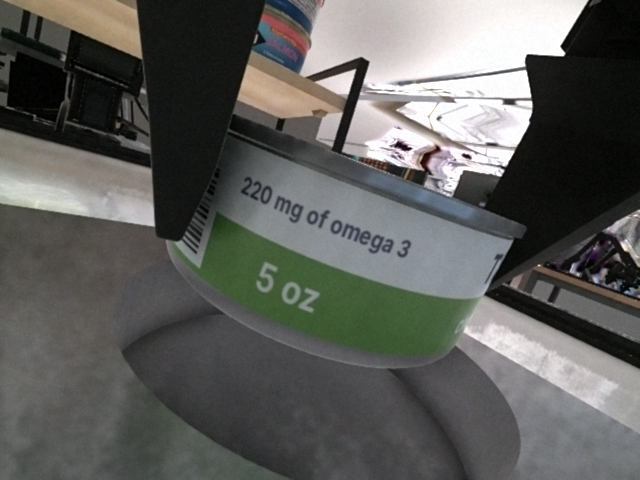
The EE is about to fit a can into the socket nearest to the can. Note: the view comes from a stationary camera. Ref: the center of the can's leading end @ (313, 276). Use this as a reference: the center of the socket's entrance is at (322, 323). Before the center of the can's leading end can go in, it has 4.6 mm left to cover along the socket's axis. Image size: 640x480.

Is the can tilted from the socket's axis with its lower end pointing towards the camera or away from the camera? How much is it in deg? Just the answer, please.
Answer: away, 5 deg

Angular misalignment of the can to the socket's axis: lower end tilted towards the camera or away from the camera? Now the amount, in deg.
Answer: away, 5 deg

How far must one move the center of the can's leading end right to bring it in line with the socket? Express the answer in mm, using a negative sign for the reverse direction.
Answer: 6.2

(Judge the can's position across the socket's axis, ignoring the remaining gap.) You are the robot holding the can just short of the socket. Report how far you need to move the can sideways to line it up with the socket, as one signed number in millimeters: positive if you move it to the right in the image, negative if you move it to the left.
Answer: +6.2 mm

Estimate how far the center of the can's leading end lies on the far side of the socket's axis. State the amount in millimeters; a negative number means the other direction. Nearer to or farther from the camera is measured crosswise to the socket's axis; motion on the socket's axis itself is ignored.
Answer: 20.6

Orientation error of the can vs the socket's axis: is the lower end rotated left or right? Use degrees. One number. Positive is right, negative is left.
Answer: -2

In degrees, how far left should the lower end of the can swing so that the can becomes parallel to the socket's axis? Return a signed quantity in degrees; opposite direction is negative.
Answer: -2
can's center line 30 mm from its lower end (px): (351, 180)
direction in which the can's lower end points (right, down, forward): [-0.35, 0.90, 0.25]
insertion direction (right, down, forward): [-0.32, 0.93, 0.16]
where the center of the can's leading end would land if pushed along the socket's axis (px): (308, 290)
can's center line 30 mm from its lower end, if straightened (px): (347, 178)
